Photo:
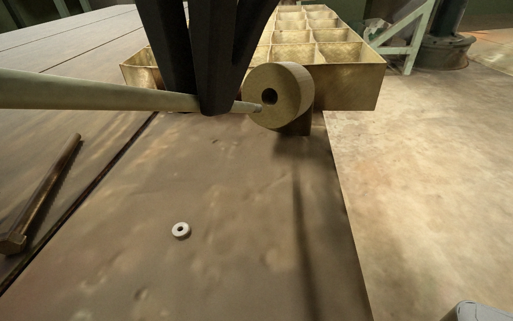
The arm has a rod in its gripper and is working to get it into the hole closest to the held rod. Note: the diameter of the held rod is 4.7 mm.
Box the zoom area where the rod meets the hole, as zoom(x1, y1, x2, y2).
zoom(220, 50, 320, 150)
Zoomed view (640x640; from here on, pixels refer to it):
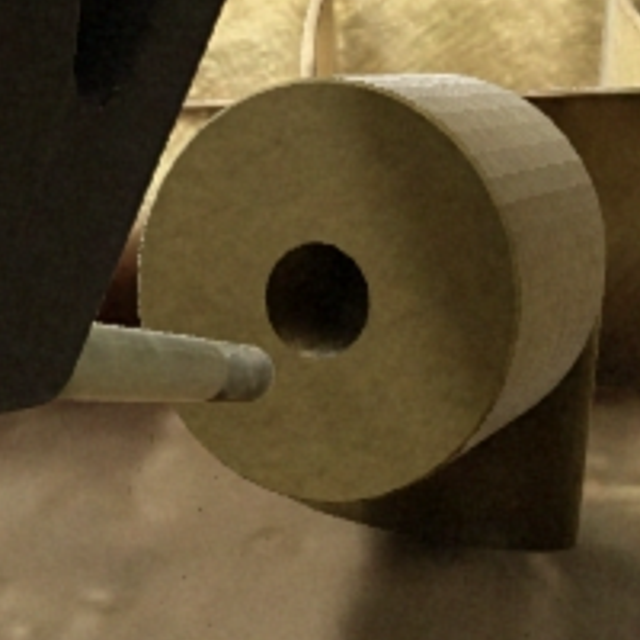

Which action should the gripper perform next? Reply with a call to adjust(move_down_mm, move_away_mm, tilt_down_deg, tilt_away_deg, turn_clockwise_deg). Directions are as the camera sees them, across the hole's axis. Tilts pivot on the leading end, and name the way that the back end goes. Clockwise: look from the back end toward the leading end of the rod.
adjust(-4.1, -1.8, 7, 12, 0)
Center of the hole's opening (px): [316, 300]
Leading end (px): [254, 374]
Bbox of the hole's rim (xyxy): [265, 242, 369, 358]
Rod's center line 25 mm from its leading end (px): [157, 367]
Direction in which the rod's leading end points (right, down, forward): [0.28, -0.18, 0.94]
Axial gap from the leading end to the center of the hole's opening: 13.0 mm
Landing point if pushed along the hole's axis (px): [313, 351]
